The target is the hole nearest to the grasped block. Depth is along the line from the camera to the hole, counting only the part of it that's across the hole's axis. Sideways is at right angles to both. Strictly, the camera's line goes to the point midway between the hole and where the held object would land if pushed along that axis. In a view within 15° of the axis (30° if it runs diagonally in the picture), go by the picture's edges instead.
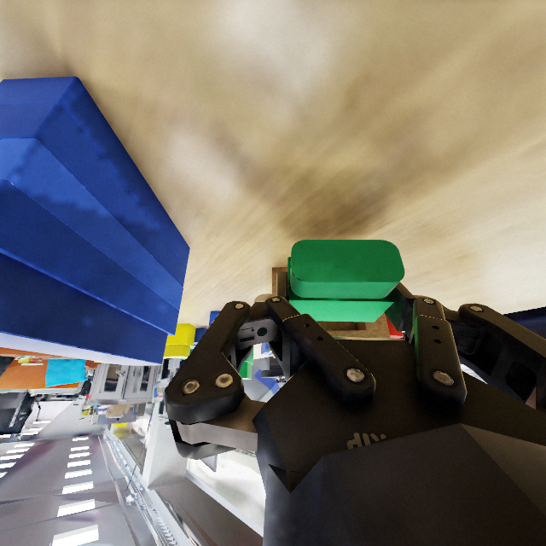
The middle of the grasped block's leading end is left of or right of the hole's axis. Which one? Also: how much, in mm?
2.8 mm left
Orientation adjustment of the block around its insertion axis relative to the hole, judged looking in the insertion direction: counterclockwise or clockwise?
counterclockwise
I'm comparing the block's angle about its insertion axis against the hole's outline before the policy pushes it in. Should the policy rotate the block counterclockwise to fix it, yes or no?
Yes.
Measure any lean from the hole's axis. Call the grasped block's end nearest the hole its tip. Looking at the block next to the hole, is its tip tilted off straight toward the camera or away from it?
Its tip is tilted off toward the camera.
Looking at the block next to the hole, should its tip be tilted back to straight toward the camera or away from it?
Its tip should be tilted back away from the camera.
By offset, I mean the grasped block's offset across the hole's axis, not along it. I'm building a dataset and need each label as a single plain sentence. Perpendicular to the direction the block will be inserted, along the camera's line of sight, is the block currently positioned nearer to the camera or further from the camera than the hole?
It is positioned nearer to the camera.
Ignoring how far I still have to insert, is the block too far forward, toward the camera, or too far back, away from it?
It's too far forward.
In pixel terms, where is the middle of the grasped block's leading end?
(328, 301)
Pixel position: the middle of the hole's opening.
(327, 312)
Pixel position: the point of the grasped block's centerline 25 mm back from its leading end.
(334, 286)
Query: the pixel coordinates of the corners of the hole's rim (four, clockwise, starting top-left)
(290, 296), (360, 294), (366, 330), (292, 331)
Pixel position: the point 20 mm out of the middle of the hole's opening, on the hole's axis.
(330, 305)
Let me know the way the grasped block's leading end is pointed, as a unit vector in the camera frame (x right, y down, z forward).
[0.04, 0.50, 0.87]
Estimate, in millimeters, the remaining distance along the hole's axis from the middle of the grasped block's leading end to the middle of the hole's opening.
Can't tell exactly at this size: probably 28 to 51 mm. A closer look would help.
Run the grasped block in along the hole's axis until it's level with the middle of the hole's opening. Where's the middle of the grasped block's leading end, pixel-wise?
(322, 315)
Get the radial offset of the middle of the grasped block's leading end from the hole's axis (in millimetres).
5.3
